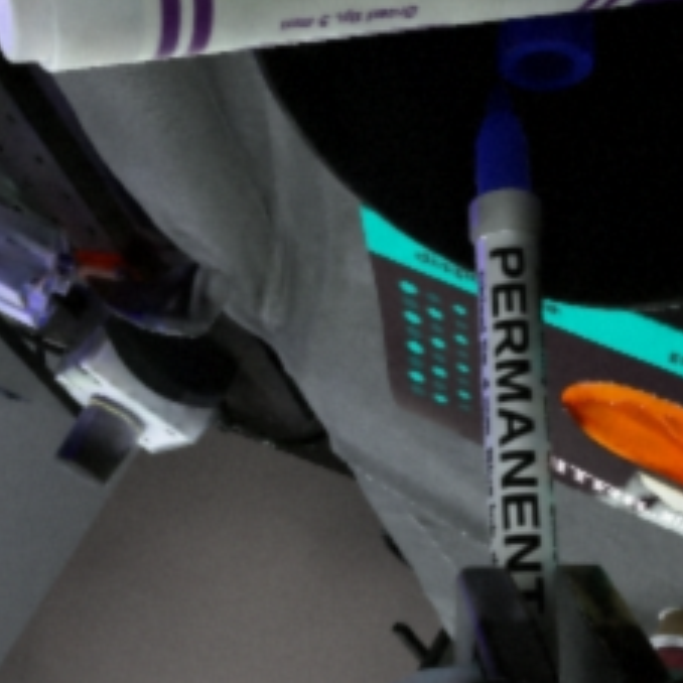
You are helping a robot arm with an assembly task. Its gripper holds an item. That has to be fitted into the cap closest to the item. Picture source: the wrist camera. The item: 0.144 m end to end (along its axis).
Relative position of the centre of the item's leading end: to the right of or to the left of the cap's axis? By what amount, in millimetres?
left, 7 mm

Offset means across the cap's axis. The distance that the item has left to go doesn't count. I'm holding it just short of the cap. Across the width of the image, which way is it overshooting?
To the left.

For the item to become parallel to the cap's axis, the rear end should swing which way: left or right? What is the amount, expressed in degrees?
left, 5.5°

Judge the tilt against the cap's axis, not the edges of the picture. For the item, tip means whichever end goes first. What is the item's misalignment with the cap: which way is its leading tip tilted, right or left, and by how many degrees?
Left, 5.5 degrees

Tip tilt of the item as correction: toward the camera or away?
As correction, the tip should be tilted 6.0° toward the camera.

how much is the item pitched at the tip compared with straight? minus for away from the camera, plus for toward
-6.0°
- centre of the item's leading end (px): (498, 85)
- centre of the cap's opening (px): (544, 67)
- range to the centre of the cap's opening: 21.0 cm
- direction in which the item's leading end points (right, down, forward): [0.00, -0.96, 0.29]
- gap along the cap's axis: 3 mm
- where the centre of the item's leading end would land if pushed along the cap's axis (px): (499, 66)
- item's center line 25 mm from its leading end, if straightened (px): (490, 226)
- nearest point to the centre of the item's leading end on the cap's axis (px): (543, 85)
